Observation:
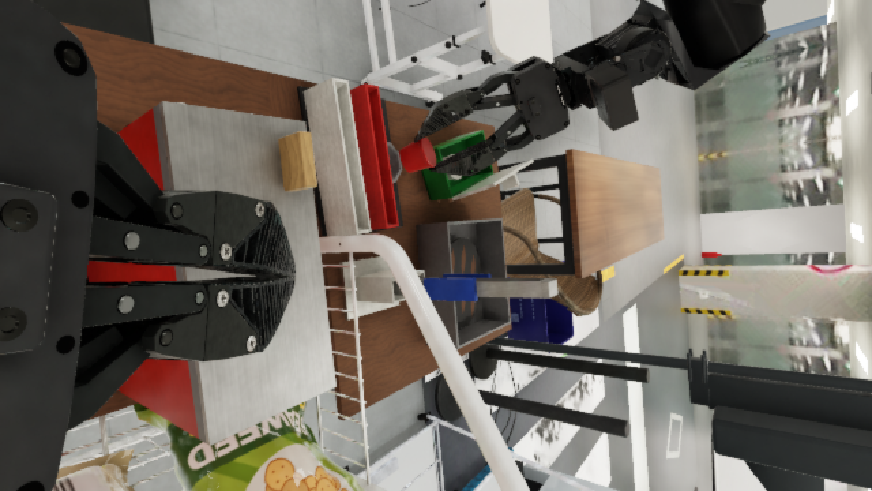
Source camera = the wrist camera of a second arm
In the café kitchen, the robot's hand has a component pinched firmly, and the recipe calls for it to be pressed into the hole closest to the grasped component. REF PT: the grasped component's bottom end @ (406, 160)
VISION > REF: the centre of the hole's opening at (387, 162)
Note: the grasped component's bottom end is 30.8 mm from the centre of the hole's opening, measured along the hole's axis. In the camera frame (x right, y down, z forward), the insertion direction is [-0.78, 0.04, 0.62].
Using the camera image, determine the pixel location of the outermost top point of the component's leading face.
(401, 148)
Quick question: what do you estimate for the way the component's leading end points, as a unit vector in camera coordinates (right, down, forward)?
[-0.89, 0.27, 0.37]
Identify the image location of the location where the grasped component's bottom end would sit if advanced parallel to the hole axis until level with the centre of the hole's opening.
(388, 164)
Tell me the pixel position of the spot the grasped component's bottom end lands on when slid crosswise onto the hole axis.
(404, 158)
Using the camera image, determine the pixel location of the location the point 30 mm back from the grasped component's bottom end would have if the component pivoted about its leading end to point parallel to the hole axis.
(423, 156)
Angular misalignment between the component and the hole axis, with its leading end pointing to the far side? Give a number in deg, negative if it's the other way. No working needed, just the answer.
-19
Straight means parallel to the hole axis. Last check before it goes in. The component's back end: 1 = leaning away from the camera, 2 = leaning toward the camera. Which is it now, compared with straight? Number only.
1
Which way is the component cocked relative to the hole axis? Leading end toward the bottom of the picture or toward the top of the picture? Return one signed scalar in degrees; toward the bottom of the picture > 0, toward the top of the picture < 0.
8
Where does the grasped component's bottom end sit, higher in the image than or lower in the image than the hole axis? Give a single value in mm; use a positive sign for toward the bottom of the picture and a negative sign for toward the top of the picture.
3
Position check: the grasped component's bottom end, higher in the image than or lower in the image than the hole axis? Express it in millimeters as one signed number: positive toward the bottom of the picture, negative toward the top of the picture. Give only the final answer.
3
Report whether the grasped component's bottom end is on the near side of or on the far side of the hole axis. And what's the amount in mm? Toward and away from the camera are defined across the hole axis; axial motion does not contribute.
Can't tell exactly from this view: probably between 2 mm to the near side and 10 mm to the far side. I'd look again from closer, or from another side.
